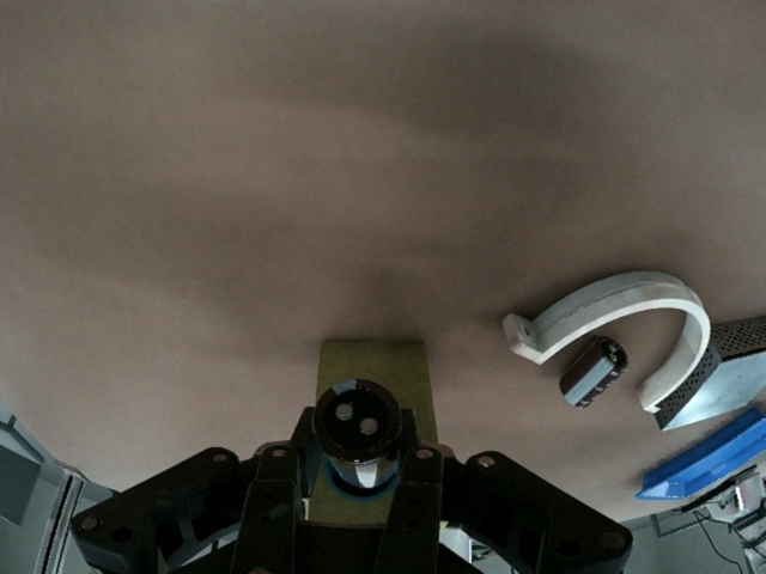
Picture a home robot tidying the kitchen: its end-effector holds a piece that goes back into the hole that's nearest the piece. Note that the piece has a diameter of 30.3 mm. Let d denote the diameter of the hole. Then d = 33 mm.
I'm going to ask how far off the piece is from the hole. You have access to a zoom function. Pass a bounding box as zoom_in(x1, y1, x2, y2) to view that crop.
zoom_in(250, 330, 450, 530)
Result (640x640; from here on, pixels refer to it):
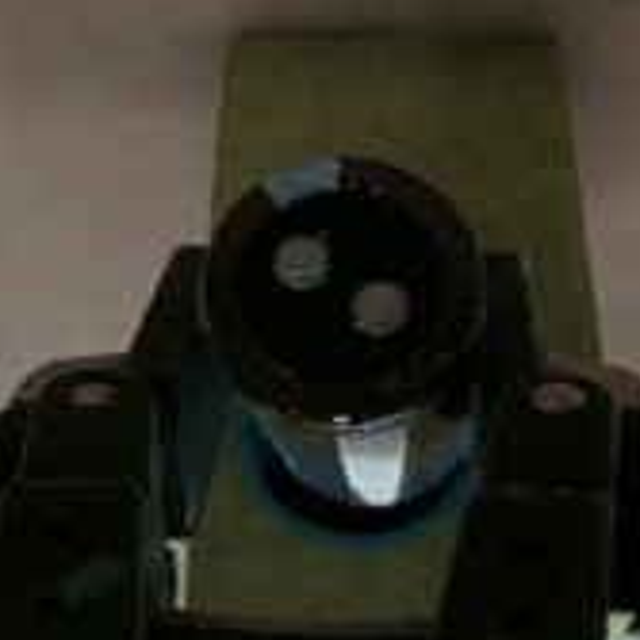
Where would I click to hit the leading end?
(371, 408)
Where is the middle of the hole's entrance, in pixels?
(359, 433)
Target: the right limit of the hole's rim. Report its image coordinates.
(469, 422)
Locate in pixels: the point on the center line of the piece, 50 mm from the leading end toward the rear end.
(347, 311)
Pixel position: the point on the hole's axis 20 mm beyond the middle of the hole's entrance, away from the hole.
(353, 379)
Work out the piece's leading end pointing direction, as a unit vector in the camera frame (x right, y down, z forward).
[0.01, 0.62, 0.79]
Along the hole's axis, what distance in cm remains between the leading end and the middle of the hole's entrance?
0.31 cm
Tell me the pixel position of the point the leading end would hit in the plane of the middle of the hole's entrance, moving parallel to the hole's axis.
(371, 416)
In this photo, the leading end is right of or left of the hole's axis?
right
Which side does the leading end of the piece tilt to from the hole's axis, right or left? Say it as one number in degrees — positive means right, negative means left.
2
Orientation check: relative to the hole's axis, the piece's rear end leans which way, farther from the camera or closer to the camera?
closer
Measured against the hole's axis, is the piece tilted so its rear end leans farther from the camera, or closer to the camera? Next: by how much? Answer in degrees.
closer, 10 degrees
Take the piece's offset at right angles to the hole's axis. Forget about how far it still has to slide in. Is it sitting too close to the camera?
No
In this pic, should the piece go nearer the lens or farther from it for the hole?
Nearer
